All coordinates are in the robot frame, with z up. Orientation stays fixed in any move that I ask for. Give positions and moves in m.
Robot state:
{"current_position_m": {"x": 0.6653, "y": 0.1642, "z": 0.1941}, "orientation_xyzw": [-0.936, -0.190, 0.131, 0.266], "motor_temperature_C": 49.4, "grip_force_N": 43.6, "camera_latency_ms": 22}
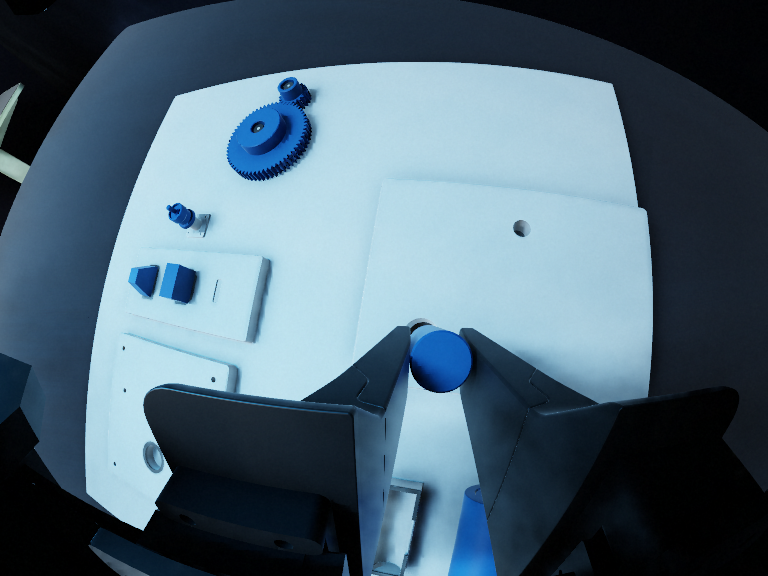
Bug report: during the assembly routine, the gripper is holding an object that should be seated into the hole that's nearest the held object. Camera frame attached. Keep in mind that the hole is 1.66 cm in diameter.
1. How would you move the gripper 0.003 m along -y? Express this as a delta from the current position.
{"x": 0.0000, "y": -0.0030, "z": 0.0000}
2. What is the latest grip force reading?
43.6 N
